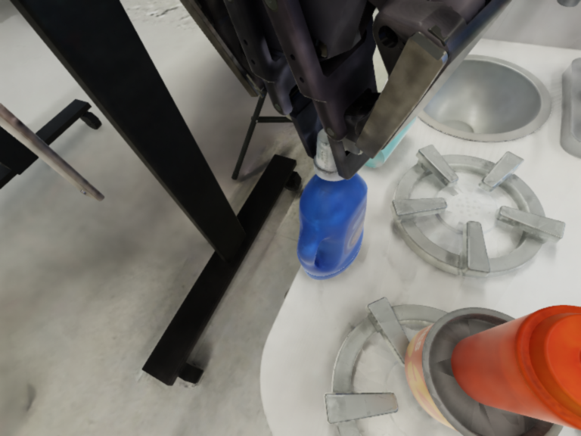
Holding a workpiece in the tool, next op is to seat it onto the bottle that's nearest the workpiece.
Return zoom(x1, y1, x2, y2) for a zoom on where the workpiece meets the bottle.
zoom(300, 130, 400, 230)
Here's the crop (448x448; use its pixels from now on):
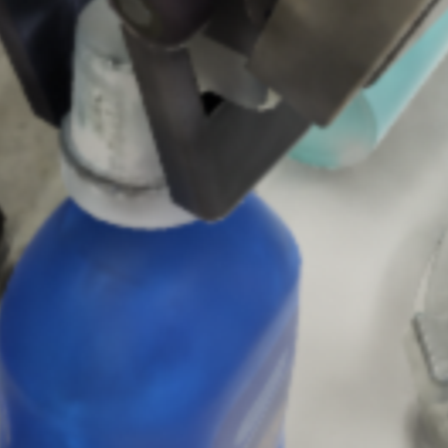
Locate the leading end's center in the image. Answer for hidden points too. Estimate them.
[152, 167]
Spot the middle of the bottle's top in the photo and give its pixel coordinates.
[138, 229]
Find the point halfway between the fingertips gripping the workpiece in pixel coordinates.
[173, 117]
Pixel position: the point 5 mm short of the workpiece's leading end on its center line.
[151, 139]
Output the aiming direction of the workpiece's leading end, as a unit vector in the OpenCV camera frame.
[0.12, 0.63, 0.77]
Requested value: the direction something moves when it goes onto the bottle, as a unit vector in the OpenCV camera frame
[0.11, 0.51, 0.85]
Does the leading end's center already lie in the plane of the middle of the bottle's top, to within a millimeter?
no
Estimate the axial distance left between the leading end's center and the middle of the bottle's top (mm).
7 mm
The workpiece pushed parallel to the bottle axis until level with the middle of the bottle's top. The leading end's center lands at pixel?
[151, 199]
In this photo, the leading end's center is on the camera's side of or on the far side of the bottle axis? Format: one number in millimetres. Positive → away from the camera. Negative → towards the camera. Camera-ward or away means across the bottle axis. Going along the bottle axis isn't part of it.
6
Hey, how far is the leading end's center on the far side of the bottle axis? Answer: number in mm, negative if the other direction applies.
6
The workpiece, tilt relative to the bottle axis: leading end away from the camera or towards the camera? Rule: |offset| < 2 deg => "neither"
towards
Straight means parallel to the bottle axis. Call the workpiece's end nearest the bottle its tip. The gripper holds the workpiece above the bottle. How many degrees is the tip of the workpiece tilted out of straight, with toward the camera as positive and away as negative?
+9°
